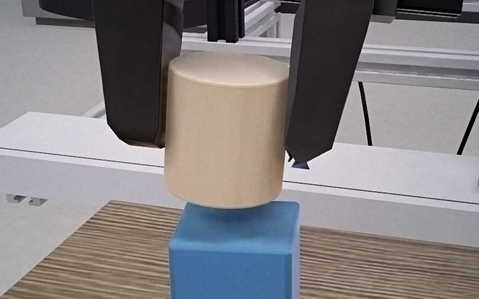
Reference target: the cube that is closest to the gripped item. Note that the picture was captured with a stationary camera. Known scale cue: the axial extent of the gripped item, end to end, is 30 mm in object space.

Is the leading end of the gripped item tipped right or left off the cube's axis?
Left

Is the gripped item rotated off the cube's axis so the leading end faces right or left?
Left

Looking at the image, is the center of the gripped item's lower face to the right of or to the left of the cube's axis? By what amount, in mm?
Left, 3 mm

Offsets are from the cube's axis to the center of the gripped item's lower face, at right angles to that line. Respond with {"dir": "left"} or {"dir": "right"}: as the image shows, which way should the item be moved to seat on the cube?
{"dir": "right"}
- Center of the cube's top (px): (236, 222)
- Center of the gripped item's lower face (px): (222, 185)
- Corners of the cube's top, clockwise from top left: (187, 196), (300, 200), (291, 251), (165, 245)
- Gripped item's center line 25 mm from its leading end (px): (229, 86)
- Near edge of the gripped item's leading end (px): (222, 209)
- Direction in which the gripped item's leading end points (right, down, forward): [-0.06, 0.93, 0.37]
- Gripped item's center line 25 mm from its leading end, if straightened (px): (219, 86)
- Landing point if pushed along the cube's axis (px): (223, 219)
